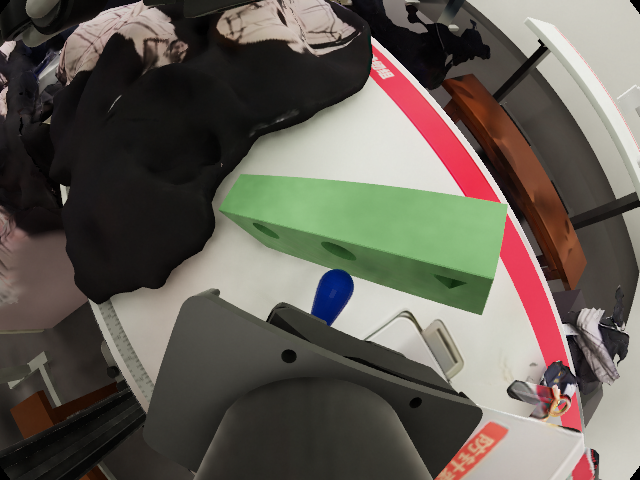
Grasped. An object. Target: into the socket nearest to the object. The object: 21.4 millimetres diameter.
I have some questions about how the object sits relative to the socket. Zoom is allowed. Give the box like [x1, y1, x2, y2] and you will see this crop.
[300, 220, 420, 340]
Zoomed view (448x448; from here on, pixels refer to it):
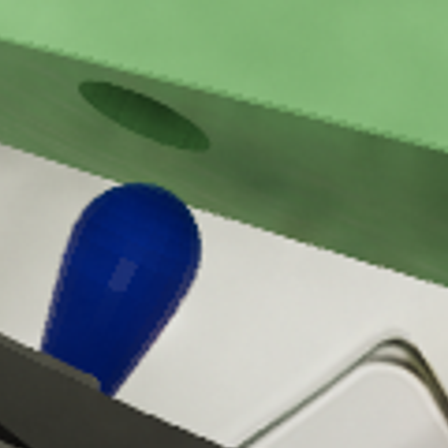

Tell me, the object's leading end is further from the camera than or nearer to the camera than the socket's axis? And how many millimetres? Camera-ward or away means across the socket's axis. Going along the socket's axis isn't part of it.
Can't tell exactly from this view: probably between 1.0 mm nearer and 9.0 mm further. A closer look or another angle would help.

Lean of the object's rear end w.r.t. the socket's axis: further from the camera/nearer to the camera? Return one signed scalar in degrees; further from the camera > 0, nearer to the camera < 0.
14.6

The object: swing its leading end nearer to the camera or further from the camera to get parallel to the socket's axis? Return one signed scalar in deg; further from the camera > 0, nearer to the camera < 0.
14.6

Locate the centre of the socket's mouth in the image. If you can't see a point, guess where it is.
(143, 117)

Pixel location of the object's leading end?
(164, 188)

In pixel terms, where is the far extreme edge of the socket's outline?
(137, 133)

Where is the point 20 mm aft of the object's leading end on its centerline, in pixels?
(111, 301)

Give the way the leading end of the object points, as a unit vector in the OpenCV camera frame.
[0.41, -0.91, 0.02]

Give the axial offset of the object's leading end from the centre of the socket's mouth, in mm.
9.1

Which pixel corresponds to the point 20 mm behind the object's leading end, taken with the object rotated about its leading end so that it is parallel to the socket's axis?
(110, 302)

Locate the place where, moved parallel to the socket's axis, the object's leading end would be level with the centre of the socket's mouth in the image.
(187, 137)

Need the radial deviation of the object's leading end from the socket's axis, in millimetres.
7.8

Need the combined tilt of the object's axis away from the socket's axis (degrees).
14.6
